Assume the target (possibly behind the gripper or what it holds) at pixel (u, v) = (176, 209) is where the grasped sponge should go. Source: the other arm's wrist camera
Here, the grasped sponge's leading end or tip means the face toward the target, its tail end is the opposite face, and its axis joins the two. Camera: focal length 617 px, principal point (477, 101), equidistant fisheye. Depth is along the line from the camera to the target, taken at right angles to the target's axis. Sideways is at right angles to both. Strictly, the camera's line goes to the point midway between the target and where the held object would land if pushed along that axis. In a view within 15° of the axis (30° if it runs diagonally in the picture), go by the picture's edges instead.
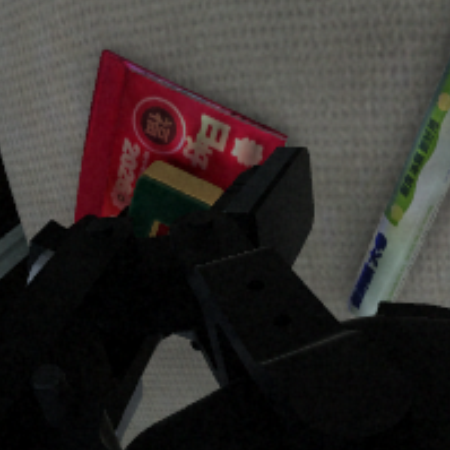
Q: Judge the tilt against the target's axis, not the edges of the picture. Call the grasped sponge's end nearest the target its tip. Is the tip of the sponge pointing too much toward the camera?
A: No
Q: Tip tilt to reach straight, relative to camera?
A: 4° toward the camera.
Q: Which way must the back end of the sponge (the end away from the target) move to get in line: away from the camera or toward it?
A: Away from the camera
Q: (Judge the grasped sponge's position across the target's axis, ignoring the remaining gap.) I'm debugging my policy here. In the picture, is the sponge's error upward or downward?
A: Downward
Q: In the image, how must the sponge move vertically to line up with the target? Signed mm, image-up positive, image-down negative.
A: +8.4 mm
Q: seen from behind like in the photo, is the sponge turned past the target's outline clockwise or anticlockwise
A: clockwise
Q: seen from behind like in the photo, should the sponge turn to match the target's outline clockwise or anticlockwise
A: anticlockwise
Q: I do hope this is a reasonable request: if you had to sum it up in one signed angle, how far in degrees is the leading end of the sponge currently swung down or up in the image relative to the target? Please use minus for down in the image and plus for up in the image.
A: +4°
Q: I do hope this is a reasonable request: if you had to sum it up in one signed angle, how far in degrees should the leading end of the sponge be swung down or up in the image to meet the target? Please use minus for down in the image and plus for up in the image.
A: -4°
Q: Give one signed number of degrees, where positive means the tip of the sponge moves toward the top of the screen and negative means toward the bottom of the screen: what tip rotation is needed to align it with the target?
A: -4
